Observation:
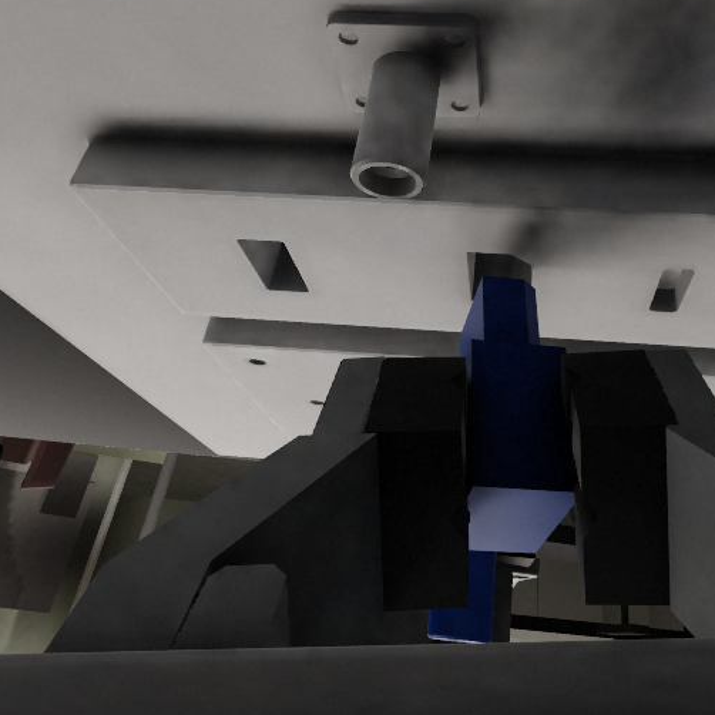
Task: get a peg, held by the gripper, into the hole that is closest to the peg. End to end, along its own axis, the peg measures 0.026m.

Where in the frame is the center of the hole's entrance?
(500, 280)
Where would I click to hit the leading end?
(497, 309)
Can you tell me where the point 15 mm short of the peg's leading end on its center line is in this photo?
(502, 418)
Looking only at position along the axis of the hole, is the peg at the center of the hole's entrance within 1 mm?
no
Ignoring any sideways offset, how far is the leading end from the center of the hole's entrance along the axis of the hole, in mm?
8 mm
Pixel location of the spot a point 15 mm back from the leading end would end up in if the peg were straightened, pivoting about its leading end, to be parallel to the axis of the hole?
(492, 424)
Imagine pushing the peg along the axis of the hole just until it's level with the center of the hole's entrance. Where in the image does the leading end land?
(500, 259)
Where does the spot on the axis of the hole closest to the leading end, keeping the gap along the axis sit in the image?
(498, 328)
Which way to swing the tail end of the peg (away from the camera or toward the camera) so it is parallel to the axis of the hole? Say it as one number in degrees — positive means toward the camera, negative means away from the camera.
-9
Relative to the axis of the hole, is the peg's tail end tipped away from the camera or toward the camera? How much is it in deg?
9° toward
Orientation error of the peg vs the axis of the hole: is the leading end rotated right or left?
left
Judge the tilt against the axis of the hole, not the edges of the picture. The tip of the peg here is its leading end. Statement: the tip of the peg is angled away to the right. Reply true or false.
false
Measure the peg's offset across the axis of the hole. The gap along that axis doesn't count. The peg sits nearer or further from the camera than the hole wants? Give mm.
Nearer, 8 mm.
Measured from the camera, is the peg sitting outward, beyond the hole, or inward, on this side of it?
Inward
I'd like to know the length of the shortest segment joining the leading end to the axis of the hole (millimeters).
8
